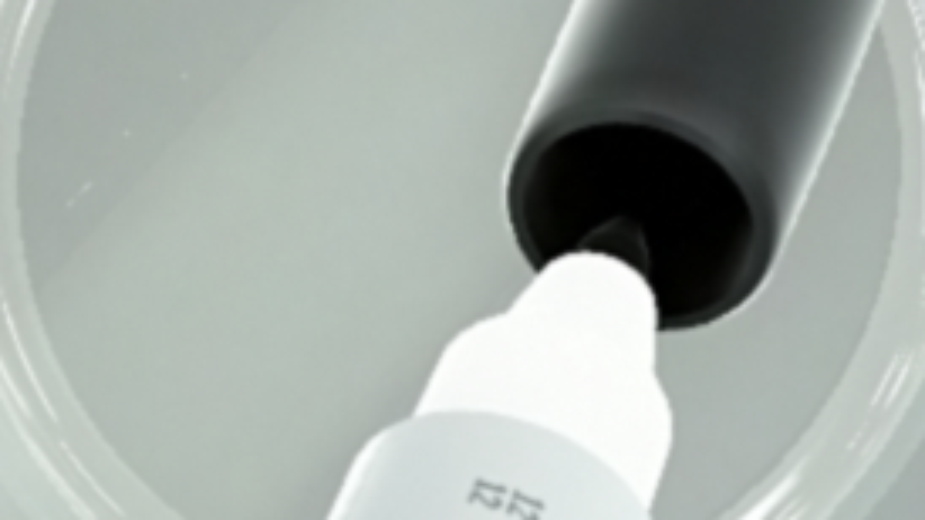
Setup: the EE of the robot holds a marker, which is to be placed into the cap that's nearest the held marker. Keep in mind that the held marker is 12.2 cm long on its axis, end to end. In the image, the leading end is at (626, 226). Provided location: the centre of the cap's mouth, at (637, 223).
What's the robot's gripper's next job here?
It's lined up and straight, so push it straight in.
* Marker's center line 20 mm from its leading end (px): (526, 473)
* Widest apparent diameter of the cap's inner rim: 239 px
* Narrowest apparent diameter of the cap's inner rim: 184 px
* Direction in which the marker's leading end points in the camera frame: [0.26, -0.68, 0.69]
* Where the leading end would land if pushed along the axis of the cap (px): (639, 197)
